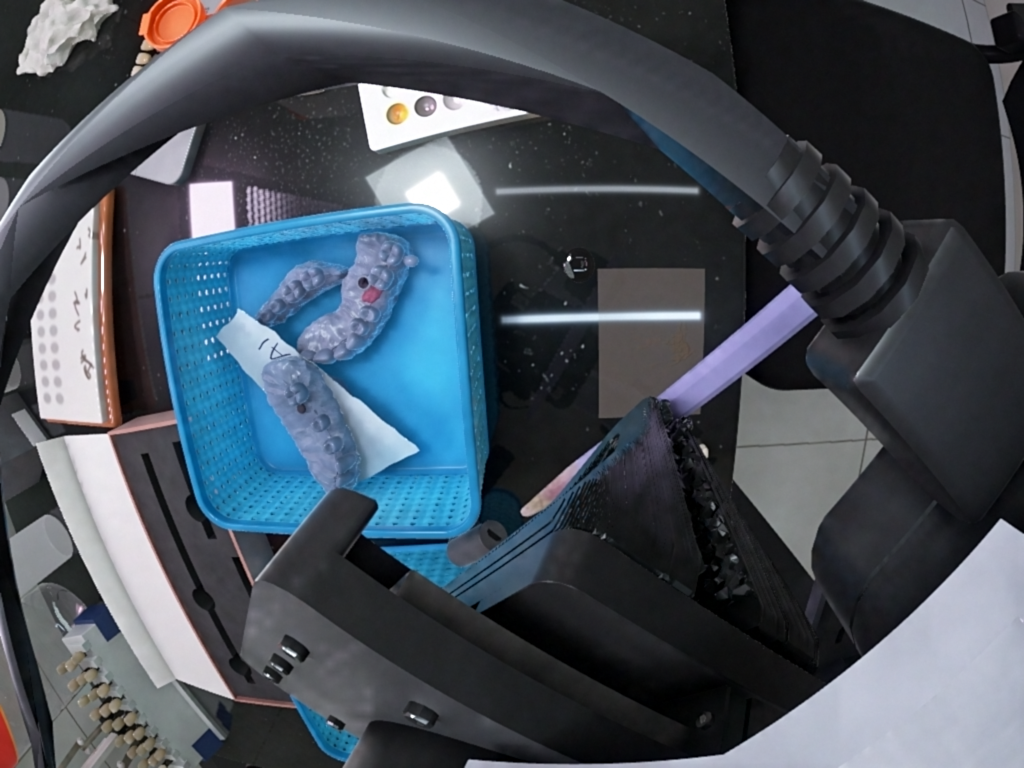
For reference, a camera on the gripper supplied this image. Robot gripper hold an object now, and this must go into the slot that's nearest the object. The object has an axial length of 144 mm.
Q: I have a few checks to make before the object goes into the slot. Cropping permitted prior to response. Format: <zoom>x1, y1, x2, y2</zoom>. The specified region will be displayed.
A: <zoom>460, 460, 590, 590</zoom>
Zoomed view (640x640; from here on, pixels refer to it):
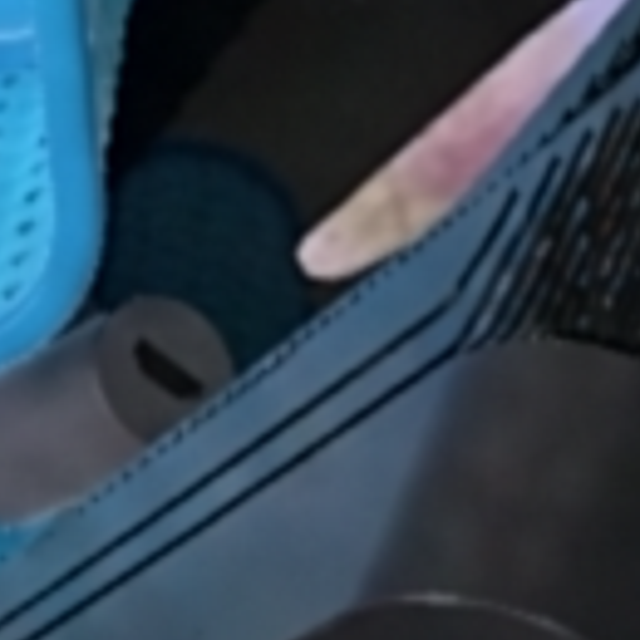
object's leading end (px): (310, 269)
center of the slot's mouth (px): (166, 373)
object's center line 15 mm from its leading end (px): (401, 206)
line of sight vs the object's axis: 33 degrees
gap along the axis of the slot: 22.8 mm
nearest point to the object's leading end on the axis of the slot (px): (317, 296)
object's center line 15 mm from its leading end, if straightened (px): (423, 208)
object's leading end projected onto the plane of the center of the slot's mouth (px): (160, 348)
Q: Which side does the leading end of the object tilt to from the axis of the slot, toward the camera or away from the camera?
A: away
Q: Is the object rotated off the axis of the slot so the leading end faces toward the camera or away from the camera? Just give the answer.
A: away
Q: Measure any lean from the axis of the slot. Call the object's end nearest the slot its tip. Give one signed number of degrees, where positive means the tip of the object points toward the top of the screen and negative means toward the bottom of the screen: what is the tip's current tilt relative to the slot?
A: -3
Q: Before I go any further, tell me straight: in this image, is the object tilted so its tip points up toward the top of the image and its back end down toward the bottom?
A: No
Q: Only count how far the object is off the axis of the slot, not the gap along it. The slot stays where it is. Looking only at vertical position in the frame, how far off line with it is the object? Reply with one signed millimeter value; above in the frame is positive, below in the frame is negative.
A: +2.2 mm
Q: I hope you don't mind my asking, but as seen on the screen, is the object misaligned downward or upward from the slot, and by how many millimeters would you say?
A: Upward, 2.2 mm
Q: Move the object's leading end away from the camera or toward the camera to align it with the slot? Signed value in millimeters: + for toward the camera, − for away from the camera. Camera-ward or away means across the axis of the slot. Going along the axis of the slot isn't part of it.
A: 0.8
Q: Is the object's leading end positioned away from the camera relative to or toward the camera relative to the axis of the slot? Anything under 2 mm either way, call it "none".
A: none
